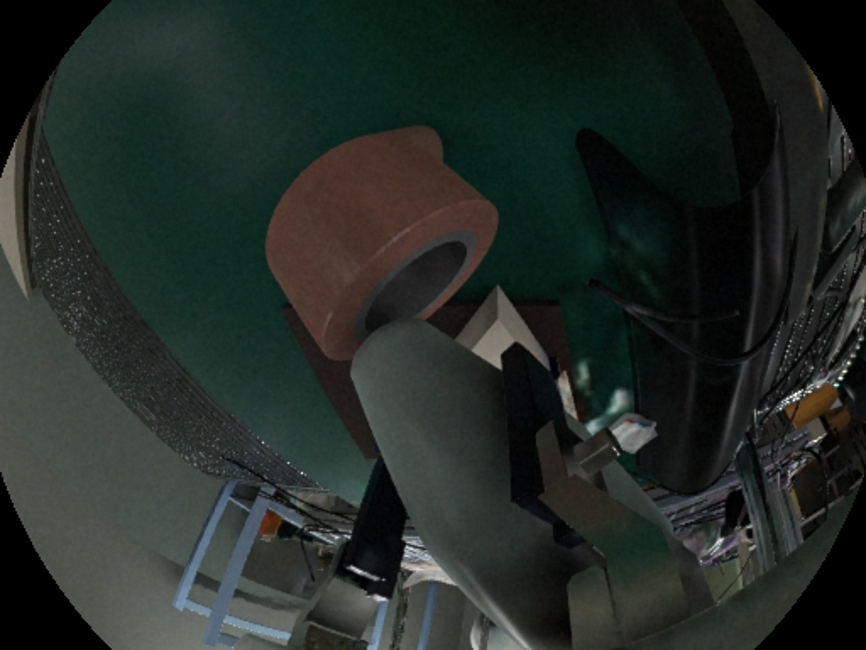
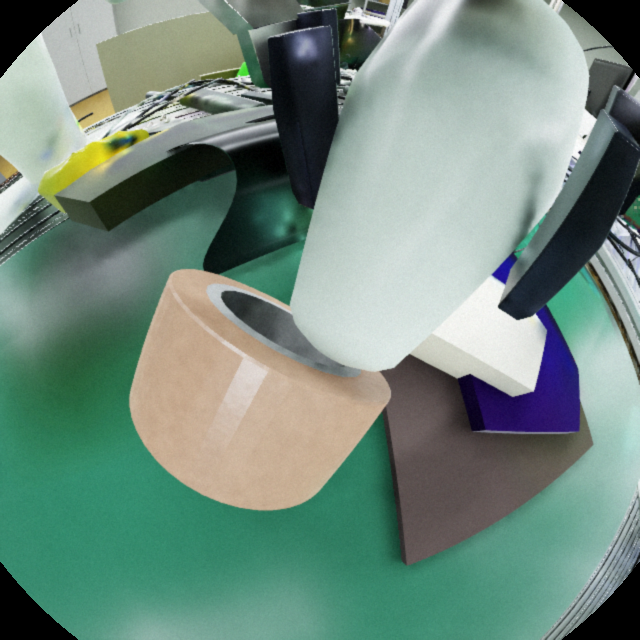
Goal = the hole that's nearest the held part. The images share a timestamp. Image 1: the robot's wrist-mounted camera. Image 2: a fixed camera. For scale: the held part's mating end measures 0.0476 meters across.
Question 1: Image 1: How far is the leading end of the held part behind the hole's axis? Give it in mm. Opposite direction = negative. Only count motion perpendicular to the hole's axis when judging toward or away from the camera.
+1
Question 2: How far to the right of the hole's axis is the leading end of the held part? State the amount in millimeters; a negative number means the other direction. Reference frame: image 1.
-23
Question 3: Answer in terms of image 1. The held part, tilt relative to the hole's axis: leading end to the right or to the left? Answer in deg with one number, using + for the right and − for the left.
+0.9
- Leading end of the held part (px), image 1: [377, 334]
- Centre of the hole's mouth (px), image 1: [418, 290]
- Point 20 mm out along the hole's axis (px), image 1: [452, 329]
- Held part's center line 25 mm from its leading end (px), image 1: [417, 386]
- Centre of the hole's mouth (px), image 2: [286, 325]
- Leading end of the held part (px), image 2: [329, 354]
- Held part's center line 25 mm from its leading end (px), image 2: [375, 278]
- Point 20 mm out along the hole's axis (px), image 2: [315, 274]
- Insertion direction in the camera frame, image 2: [-0.50, 0.86, 0.14]
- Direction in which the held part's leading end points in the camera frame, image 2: [-0.51, 0.85, 0.15]
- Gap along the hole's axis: 3 mm
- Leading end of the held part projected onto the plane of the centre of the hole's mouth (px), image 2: [324, 361]
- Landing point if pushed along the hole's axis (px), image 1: [373, 329]
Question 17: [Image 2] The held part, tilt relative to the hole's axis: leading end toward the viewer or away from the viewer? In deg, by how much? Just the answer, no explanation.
0.7 degrees away
